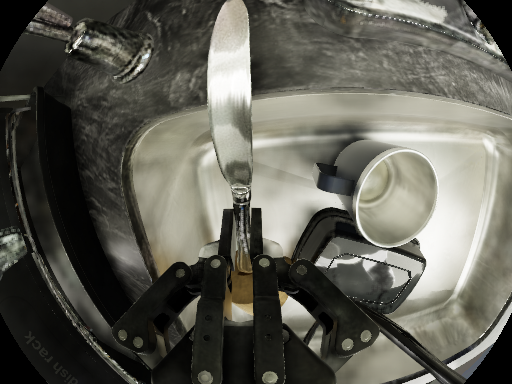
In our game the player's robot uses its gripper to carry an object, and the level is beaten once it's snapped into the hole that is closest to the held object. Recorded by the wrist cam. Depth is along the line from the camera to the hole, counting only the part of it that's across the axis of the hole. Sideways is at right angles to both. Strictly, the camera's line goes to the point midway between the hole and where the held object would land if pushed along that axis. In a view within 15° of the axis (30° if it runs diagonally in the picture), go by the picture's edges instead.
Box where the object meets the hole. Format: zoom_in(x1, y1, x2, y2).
zoom_in(180, 210, 280, 310)
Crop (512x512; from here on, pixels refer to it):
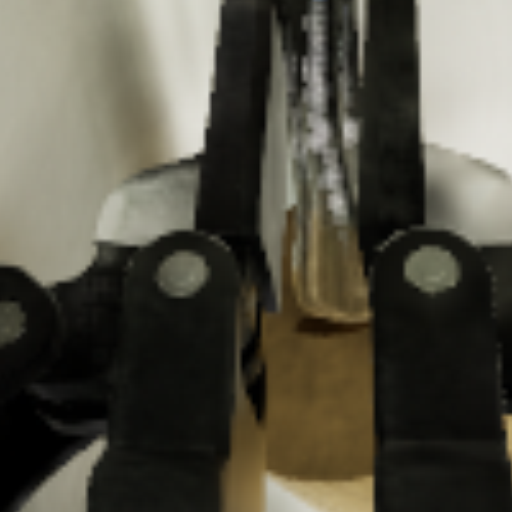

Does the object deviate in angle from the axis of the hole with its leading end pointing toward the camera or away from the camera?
Away

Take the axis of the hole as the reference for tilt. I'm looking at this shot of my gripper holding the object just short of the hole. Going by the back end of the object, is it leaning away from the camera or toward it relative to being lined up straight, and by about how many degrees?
Toward the camera, 16°

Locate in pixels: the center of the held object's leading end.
(353, 319)

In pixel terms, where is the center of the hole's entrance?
(343, 320)

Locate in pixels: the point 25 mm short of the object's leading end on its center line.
(346, 266)

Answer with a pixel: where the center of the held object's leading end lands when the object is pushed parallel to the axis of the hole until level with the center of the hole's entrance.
(356, 323)
